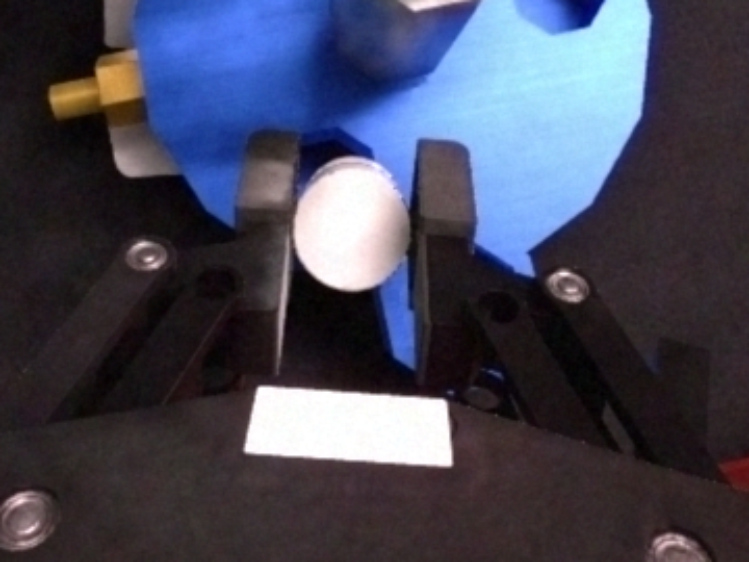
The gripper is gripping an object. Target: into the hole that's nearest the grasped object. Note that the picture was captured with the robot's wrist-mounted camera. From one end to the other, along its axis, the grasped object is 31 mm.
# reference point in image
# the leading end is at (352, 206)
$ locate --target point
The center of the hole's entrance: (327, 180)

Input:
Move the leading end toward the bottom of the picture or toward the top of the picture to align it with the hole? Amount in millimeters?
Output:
5.0 mm up
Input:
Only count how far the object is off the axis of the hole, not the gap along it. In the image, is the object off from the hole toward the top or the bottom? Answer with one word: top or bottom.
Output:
bottom
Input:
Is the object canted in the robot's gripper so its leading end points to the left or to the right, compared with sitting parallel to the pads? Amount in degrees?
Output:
1 deg right
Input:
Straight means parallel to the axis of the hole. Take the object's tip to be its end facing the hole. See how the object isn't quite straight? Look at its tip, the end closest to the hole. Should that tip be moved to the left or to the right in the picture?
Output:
Left
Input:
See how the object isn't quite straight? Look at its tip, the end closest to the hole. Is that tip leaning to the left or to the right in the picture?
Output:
Right
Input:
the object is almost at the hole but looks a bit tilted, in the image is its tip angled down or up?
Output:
its tip is angled up.
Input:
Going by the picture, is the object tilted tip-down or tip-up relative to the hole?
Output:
tip-up
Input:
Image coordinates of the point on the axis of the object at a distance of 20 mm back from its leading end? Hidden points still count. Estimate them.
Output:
(352, 220)
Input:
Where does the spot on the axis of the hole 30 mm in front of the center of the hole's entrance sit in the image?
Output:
(333, 163)
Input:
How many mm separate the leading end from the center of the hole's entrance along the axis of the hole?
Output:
Unclear when looking along the axis: roughly 0 to 9 mm. A side view would settle it.
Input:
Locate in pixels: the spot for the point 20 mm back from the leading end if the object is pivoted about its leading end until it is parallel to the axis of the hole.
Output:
(358, 199)
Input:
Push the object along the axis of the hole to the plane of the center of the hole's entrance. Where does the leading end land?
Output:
(351, 207)
